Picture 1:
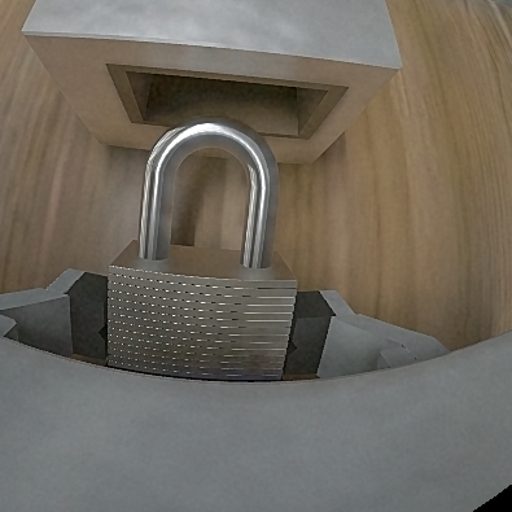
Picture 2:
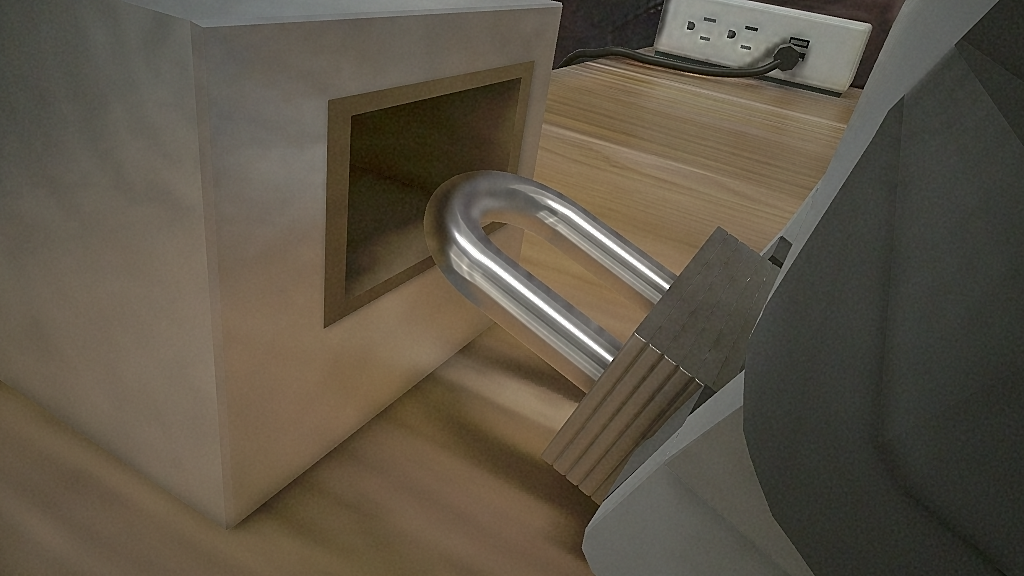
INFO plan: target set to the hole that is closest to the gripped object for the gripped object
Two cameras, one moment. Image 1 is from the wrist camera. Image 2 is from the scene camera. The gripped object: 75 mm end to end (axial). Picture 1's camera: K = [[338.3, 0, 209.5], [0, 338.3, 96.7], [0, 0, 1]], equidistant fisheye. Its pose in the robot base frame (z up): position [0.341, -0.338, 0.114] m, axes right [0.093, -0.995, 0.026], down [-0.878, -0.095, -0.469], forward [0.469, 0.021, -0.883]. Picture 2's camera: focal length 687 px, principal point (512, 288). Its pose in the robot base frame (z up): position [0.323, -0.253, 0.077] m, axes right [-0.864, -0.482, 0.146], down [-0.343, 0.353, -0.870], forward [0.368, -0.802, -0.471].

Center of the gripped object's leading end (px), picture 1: (216, 114)
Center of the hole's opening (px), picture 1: (223, 108)
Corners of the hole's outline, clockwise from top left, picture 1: (125, 71), (328, 90), (297, 135), (143, 120)
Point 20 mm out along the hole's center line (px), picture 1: (216, 188)
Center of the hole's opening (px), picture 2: (442, 177)
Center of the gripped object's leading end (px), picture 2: (446, 185)
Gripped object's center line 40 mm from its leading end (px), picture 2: (658, 345)
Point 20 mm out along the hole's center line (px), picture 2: (556, 216)
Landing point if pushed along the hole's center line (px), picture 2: (436, 182)
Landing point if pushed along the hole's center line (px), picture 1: (217, 108)
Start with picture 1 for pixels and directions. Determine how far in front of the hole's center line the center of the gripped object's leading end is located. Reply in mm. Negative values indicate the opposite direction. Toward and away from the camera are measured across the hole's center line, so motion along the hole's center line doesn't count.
0
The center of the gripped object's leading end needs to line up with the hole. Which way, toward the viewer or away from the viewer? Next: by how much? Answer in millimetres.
0 mm
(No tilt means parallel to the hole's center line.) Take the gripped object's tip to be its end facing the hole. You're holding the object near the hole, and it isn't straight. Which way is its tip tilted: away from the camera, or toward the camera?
toward
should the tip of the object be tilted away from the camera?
yes
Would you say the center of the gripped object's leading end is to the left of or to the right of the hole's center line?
Left
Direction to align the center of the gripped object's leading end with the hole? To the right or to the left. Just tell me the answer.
Right
